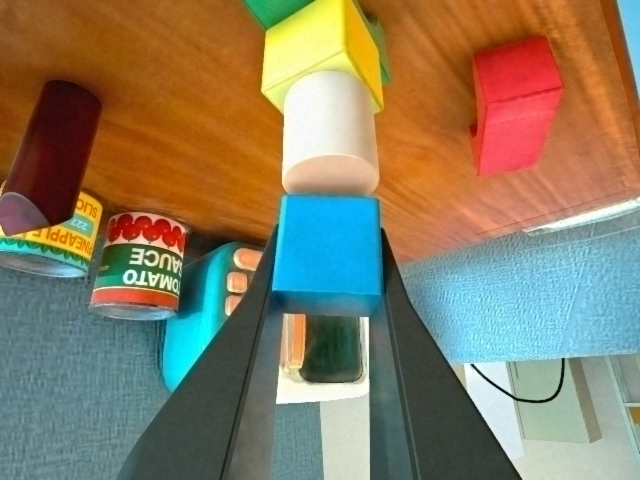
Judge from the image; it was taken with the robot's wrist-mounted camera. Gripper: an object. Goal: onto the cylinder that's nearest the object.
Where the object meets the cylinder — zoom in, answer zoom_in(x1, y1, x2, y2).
zoom_in(250, 120, 480, 350)
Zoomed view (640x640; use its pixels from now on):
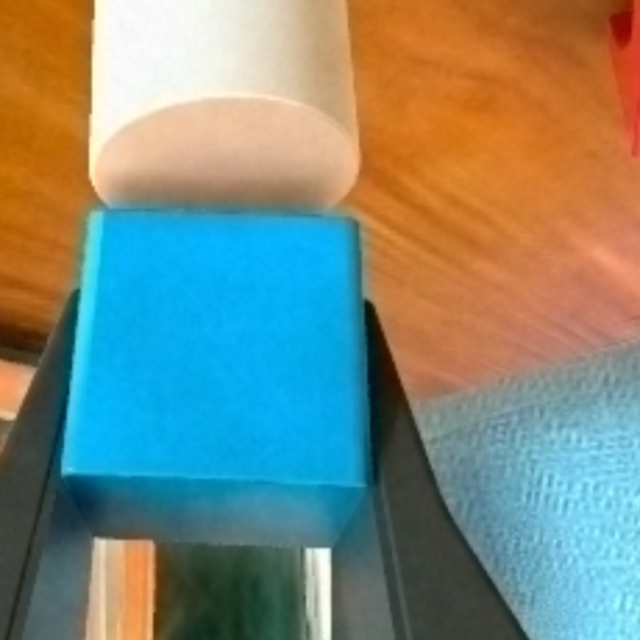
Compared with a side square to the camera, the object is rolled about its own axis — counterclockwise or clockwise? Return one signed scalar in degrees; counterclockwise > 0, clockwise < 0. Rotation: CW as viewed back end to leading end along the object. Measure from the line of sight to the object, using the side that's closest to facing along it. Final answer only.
0
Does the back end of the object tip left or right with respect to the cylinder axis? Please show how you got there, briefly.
Leading end at [221, 273]
20 mm back along its center line: [215, 435]
If it were straight, that would be at [225, 436]
The difference has a component of 10.6 px left
At about 9.09 px/mm, that's 10.6 / 9.09 = 1.2 mm
Its back end leans asin(1.2 / 20) = 3° that way, so its leading end points right
So: left
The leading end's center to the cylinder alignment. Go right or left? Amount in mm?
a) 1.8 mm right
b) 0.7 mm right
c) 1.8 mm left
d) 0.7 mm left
b
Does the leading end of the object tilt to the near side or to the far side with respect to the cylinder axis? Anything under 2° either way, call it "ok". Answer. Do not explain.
ok
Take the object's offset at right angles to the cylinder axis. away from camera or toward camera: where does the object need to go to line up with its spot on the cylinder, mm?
toward camera, 14.6 mm
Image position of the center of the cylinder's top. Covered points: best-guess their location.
[224, 178]
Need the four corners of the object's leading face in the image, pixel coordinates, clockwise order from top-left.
[85, 204], [363, 215], [329, 328], [108, 319]
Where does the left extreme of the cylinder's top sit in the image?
[89, 182]
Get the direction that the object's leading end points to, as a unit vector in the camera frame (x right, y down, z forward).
[0.04, -0.91, 0.40]
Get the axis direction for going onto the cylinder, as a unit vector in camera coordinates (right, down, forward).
[-0.01, -0.92, 0.39]
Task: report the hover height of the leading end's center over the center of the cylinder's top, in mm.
3.9
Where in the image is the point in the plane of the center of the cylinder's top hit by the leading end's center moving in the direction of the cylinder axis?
[220, 243]
